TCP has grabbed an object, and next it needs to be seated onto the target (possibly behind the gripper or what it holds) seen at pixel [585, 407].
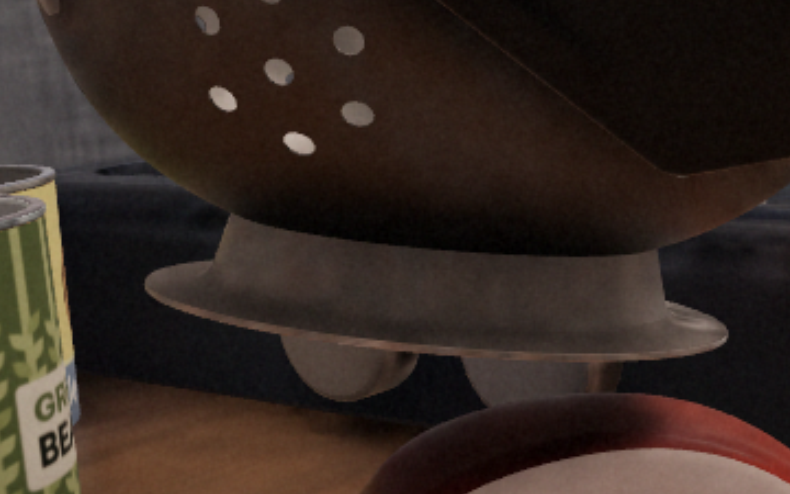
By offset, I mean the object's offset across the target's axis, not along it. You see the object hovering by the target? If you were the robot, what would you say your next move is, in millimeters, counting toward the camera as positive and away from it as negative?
-2.0 mm
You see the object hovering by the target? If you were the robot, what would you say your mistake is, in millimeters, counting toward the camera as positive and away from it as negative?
+2.0 mm
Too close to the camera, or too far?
Too close.
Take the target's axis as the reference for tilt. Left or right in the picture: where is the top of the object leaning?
Right
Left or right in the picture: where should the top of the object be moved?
Left
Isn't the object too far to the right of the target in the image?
No
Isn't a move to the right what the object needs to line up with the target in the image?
Yes
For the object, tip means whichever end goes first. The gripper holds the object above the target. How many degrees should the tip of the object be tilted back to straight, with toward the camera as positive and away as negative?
-2.5°
